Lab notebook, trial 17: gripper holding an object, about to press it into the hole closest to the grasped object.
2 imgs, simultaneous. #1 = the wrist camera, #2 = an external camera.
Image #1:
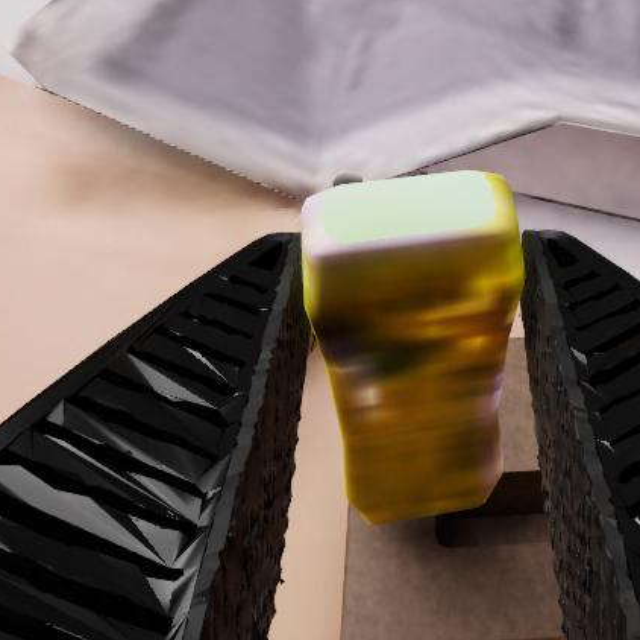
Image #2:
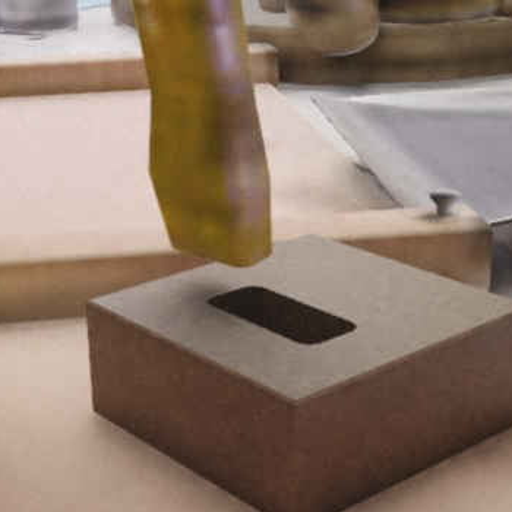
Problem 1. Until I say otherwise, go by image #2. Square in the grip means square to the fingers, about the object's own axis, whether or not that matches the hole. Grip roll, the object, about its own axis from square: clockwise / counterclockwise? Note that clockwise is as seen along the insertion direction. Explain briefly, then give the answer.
Across its bottom, its midline runs from (206, 263) to (235, 244)
Square in the fingers, that would run from (204, 262) to (237, 245)
So it's rolled about 7° counterclockwise
Answer: counterclockwise
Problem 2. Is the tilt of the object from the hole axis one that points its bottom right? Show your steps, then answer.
Bottom at (221, 254)
30 mm back along its center line: (196, 114)
If it were straight, that would be at (217, 107)
The difference has a component of 20.6 px left
At about 5.21 px/mm, that's 20.6 / 5.21 = 4.0 mm
Its tail end leans asin(4.0 / 30) = 8° that way, so its bottom points right
Answer: yes
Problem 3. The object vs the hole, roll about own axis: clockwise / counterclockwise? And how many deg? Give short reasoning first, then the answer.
Across its bottom, its midline runs from (206, 263) to (235, 244)
Matched to the hole, that would run from (204, 262) to (237, 245)
So it's rolled about 7° counterclockwise
Answer: counterclockwise, 7°
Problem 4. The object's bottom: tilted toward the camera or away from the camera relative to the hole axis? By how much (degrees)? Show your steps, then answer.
If it were straight, the object would be seen about 71° from end-on
It's seen about 64° from end-on
Its tail end leans 71 - 64 = 7° toward the camera, so its bottom points away from the camera
Answer: away, 7°
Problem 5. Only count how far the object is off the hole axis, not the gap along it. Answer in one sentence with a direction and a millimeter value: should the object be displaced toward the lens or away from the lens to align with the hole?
It should be displaced 13.0 mm toward the lens.
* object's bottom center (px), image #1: (424, 493)
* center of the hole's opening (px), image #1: (516, 506)
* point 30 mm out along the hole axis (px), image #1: (524, 425)
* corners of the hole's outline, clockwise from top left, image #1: (433, 476), (591, 467), (602, 538), (434, 549)
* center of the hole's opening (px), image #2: (279, 313)
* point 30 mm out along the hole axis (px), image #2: (278, 163)
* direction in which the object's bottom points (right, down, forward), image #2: [0.16, 0.88, 0.44]
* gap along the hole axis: 7.8 mm
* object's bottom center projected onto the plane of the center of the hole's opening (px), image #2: (222, 290)
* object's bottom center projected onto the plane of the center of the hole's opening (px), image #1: (425, 512)
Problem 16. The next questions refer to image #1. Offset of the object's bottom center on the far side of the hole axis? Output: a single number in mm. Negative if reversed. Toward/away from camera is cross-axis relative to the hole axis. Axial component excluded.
-1.3
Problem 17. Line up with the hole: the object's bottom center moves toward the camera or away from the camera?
away
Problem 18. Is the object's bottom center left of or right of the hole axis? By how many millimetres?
left, 17.2 mm
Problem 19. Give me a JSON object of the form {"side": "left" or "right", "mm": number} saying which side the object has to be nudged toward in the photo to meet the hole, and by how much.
{"side": "right", "mm": 17.2}
